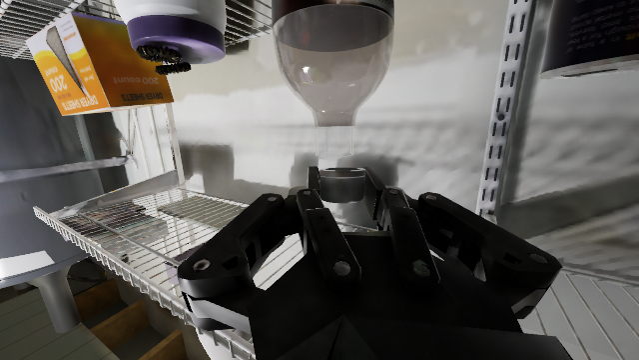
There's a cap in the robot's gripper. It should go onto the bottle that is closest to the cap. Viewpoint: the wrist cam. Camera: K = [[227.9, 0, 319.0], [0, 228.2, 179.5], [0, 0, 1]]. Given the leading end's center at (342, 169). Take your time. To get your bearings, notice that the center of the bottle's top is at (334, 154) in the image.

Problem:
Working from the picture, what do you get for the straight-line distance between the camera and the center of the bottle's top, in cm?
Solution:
15.4 cm

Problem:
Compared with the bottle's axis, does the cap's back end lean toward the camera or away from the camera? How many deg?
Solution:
Toward, 7 degrees

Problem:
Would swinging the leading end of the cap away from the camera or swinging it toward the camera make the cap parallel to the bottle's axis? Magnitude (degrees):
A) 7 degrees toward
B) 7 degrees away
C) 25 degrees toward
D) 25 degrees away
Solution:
A

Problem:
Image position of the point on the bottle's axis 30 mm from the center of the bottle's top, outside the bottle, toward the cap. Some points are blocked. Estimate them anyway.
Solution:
(334, 197)

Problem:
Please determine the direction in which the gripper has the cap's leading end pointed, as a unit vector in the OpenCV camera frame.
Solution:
[-0.01, -0.99, -0.12]

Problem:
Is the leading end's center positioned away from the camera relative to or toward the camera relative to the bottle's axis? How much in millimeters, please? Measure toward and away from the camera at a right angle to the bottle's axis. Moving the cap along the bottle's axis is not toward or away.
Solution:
Hard to tell from this view: probably between 15.0 mm toward and 4.0 mm away. A closer look or another angle would help.

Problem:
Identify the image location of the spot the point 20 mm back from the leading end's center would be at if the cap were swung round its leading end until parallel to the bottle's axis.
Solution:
(342, 197)

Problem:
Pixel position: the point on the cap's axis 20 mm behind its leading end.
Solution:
(342, 198)

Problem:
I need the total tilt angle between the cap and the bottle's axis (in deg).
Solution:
7 degrees
